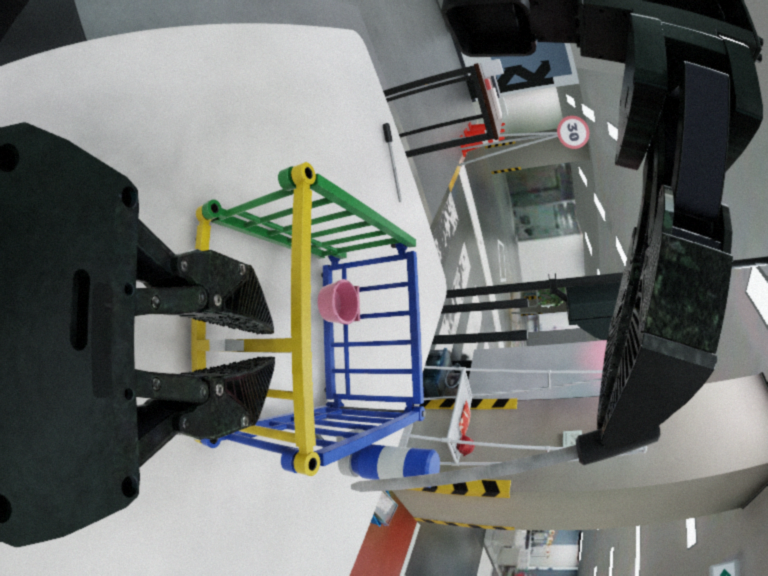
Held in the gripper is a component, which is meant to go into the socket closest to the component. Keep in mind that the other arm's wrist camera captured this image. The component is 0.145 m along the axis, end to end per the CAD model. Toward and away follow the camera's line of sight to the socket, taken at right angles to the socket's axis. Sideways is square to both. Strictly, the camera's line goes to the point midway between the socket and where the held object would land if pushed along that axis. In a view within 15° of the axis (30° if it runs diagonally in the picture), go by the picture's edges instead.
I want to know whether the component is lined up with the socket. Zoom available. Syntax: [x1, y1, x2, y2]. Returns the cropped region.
[270, 420, 400, 550]
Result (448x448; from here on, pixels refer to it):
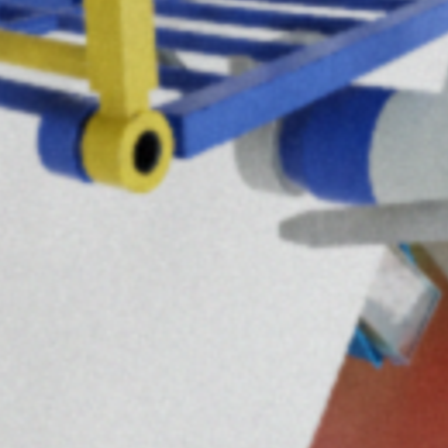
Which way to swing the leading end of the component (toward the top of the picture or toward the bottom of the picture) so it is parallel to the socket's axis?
Up
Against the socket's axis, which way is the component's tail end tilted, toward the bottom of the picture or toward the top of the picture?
Up
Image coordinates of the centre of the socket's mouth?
(147, 152)
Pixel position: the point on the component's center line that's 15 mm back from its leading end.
(370, 225)
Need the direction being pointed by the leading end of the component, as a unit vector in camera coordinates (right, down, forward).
[-0.85, 0.33, 0.40]
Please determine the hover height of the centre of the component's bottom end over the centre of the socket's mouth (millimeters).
24.7 mm
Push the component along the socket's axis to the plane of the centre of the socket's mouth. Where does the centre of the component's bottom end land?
(153, 202)
